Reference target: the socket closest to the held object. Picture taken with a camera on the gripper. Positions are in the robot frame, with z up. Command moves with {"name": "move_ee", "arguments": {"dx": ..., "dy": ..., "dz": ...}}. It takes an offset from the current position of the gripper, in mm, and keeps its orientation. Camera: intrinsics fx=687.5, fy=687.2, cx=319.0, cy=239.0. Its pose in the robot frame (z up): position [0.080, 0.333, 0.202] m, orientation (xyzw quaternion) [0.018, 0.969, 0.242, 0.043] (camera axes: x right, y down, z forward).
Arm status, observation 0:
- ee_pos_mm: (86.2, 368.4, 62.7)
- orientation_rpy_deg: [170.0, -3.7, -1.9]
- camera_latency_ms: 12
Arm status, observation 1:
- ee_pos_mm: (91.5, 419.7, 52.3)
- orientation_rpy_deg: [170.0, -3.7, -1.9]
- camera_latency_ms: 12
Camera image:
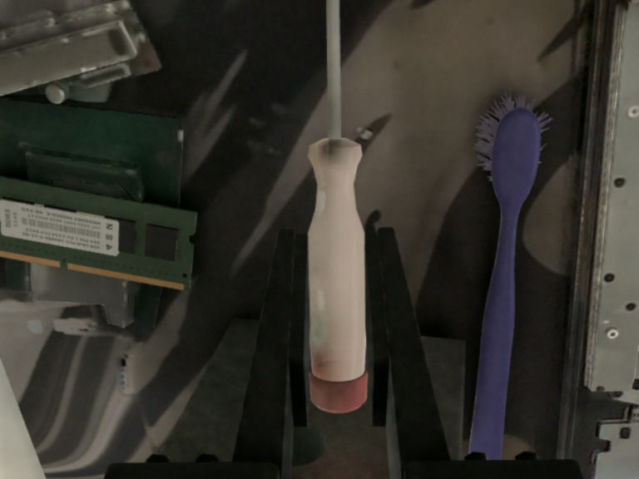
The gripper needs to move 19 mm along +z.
{"name": "move_ee", "arguments": {"dx": 0.0, "dy": 0.0, "dz": 19.0}}

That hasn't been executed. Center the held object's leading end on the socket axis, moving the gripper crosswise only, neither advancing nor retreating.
{"name": "move_ee", "arguments": {"dx": 12.3, "dy": -0.3, "dz": -2.4}}

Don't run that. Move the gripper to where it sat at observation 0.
{"name": "move_ee", "arguments": {"dx": -5.3, "dy": -51.3, "dz": 10.4}}
